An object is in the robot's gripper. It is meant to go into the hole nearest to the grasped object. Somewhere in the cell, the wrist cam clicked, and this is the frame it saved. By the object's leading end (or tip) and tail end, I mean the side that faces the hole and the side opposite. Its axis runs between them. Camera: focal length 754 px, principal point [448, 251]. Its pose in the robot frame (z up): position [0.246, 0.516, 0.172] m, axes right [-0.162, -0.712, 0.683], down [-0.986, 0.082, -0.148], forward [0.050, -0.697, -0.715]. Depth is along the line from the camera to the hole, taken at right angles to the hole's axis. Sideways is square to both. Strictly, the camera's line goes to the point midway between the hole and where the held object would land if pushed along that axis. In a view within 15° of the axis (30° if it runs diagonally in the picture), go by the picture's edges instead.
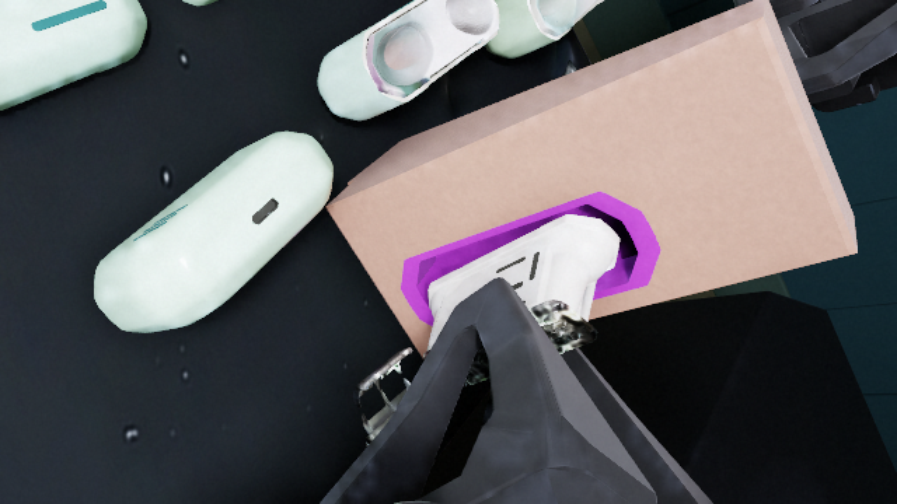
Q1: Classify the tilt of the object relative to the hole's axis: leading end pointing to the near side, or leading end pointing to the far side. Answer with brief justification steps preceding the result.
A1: Leading end at [517, 271]
10 mm back along its center line: [510, 303]
If it were straight, that would be at [504, 293]
The difference has a component of 6.5 px to the far side
At about 3.33 px/mm, that's 6.5 / 3.33 = 2.0 mm
Its tail end leans asin(2.0 / 10) = 12° that way, so its leading end points to the near side
Answer: Near side

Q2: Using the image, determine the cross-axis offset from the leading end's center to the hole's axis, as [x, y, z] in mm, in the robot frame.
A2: [-2.1, -0.6, -2.3]

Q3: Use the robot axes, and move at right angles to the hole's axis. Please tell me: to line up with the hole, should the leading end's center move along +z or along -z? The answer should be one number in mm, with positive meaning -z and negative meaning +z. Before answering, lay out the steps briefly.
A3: Move right ≈ 0.3 mm, along [-0.63, -0.51, 0.58]
Move to the far side ≈ 3.2 mm, along [-0.61, -0.13, -0.78]
z: 0.3 × 0.58 + 3.2 × -0.78 = -2.3 mm
Answer: 2.3

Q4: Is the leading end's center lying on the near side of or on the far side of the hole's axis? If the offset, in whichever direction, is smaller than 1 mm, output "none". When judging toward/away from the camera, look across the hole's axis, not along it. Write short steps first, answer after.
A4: Leading end at [517, 271], hole at [518, 271]
Gap along the axis ≈ 4.2 mm
Pushed straight in, it lands at [522, 262]
Its miss has a component of 10.4 px to the near side
Scale that way ≈ 3.24 px/mm
Offset = 10.4 / 3.24 = 3.2 mm
Answer: Near side

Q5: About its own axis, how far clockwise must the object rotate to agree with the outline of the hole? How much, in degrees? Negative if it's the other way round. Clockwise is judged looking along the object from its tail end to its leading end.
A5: 10

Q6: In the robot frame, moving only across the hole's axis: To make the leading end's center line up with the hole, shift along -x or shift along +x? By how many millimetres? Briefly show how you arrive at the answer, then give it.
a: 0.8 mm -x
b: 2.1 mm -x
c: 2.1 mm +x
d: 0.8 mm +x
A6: Move right ≈ 0.3 mm, along [-0.63, -0.51, 0.58]
Move to the far side ≈ 3.2 mm, along [-0.61, -0.13, -0.78]
x: 0.3 × -0.63 + 3.2 × -0.61 = -2.1 mm
Answer: b

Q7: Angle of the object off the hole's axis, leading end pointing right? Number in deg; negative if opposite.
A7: -13

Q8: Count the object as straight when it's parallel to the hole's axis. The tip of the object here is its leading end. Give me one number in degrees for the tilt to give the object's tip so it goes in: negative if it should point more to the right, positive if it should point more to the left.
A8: -13°

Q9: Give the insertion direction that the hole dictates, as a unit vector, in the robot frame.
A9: [0.47, -0.85, -0.23]
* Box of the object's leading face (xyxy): [431, 213, 618, 318]
